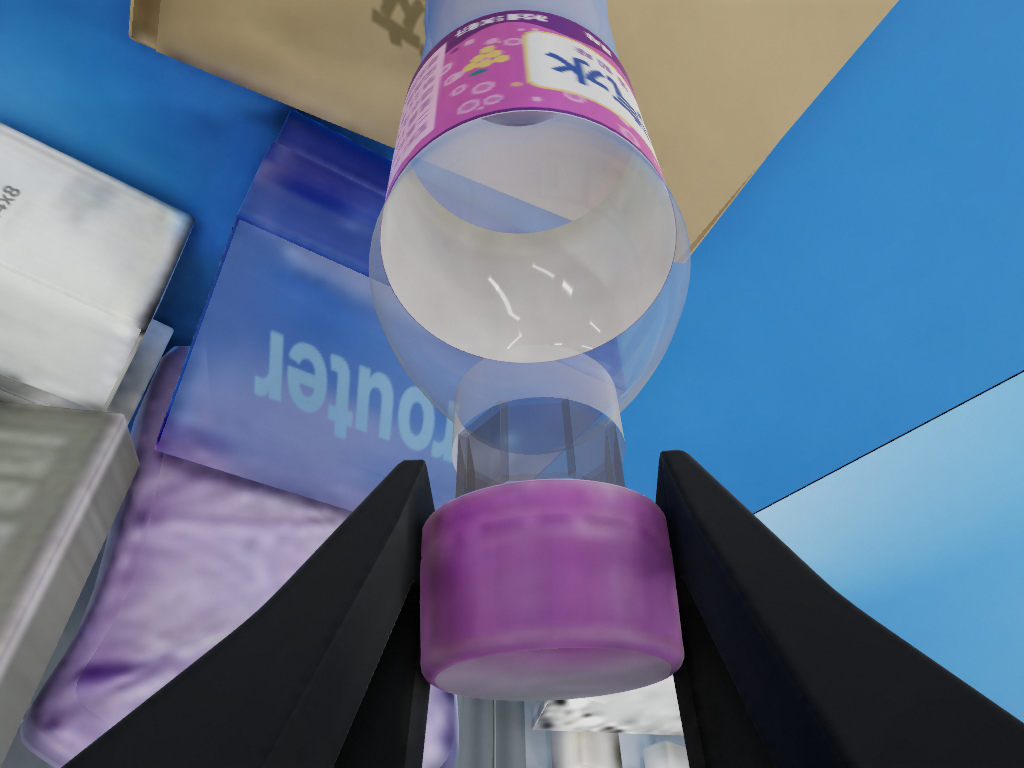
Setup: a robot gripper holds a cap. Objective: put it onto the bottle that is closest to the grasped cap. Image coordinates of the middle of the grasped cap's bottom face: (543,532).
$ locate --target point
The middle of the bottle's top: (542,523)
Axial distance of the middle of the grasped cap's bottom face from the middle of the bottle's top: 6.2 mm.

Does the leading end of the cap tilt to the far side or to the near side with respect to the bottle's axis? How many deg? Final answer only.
Near side, 10°
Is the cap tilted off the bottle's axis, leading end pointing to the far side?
No
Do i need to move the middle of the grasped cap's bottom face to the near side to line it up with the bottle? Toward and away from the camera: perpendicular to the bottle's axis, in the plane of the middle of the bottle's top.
No
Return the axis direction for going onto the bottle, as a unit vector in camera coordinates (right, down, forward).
[-0.02, -0.72, 0.70]
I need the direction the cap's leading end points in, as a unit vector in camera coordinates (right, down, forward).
[-0.04, -0.82, 0.57]
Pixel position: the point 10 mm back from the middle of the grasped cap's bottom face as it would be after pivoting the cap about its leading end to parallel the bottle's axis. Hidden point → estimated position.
(547,608)
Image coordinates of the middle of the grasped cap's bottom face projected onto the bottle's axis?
(544,563)
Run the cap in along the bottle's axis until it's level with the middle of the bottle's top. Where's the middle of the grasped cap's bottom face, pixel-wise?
(541,491)
